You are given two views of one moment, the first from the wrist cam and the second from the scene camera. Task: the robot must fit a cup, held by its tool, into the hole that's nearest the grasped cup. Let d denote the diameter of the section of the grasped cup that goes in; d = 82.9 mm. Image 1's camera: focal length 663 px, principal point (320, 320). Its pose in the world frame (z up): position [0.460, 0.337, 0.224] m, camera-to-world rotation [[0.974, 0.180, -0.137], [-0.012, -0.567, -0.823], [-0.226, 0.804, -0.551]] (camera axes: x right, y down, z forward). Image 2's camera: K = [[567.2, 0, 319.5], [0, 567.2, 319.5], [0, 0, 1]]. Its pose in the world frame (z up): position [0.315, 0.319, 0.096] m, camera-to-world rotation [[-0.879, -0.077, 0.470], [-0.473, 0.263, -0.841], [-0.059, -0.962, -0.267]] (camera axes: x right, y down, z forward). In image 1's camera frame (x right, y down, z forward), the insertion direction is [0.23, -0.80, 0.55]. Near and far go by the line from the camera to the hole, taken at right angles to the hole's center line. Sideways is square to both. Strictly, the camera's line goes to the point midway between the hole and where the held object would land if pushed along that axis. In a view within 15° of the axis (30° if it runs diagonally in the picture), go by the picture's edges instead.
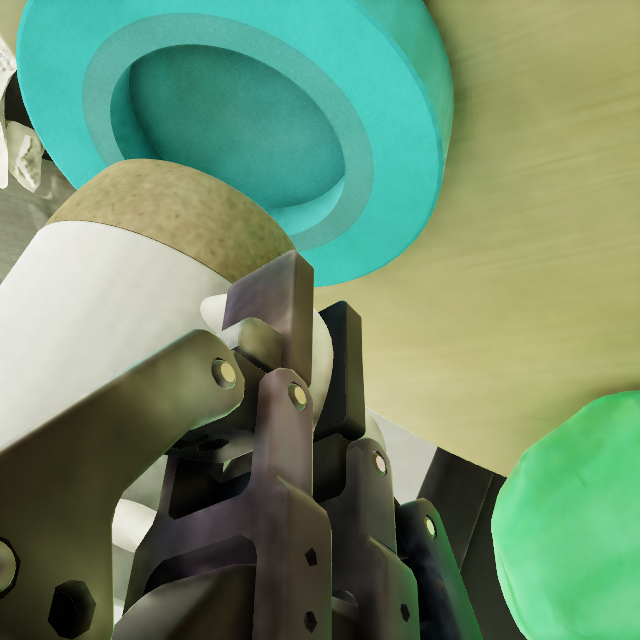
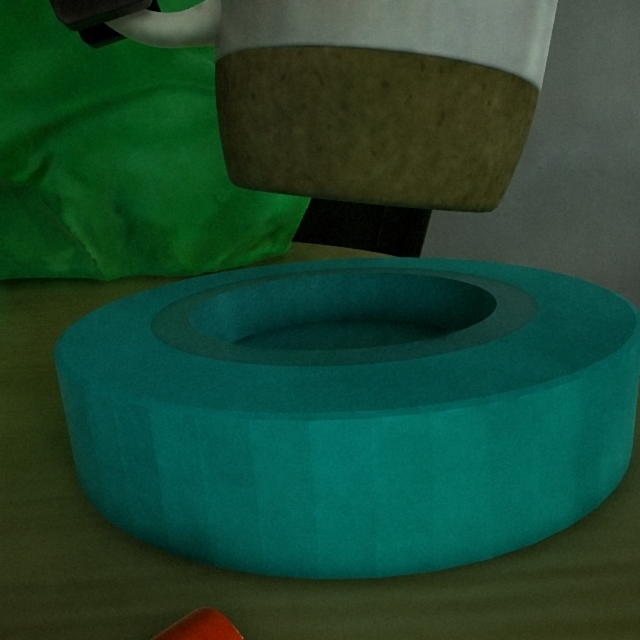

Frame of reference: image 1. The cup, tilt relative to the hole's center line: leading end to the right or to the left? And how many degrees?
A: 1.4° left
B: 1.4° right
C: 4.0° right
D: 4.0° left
C

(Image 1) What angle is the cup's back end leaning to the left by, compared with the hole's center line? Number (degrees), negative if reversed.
4.0

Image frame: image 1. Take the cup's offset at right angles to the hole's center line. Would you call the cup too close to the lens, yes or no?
No

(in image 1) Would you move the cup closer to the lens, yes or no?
Yes

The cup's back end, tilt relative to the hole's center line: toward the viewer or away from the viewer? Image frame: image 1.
Away
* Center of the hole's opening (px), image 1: (227, 154)
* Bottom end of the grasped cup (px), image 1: (202, 235)
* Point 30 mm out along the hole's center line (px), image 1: (199, 216)
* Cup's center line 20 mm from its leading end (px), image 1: (176, 282)
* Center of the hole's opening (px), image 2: (340, 301)
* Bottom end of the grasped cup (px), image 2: (361, 199)
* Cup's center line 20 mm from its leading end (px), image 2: (369, 126)
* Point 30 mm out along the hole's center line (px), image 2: (335, 193)
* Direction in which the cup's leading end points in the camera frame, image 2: [-0.10, 0.97, 0.24]
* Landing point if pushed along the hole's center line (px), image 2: (364, 292)
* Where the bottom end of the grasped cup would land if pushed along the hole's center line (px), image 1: (226, 180)

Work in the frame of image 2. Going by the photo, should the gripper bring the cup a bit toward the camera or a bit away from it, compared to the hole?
A bit toward the camera, 10.4 mm.

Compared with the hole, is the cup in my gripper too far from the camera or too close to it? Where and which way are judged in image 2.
It's too far from the camera.

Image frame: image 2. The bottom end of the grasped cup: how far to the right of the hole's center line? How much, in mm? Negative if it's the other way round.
7.1

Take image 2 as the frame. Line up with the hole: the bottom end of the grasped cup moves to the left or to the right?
Left
